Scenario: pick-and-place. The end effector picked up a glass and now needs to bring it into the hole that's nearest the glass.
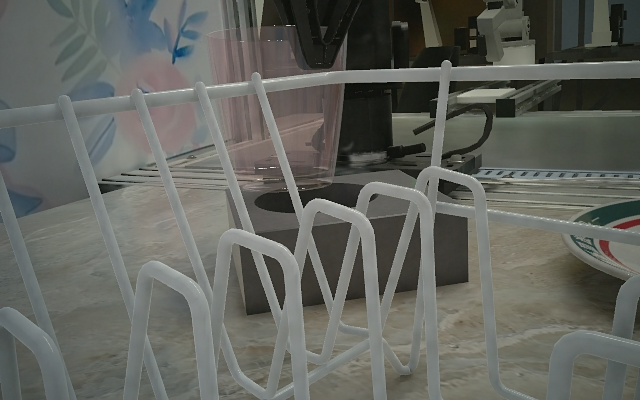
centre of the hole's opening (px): (316, 196)
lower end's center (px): (283, 185)
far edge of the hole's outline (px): (313, 183)
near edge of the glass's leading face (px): (283, 192)
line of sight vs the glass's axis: 83 deg
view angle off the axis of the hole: 77 deg
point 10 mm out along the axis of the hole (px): (315, 180)
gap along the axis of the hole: 0.0045 m
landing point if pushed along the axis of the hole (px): (284, 192)

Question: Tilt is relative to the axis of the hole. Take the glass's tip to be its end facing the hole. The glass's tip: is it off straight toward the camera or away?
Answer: Toward, by 5°.

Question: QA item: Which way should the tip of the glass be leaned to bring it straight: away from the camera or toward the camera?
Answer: The tip should be leaned 5° away from the camera.

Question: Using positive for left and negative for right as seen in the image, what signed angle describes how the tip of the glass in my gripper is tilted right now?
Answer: 2°

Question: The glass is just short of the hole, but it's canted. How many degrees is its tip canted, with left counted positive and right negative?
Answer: +2°

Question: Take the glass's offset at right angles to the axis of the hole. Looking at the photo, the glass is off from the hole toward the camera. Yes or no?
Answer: No
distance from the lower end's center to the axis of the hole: 0.0259 m
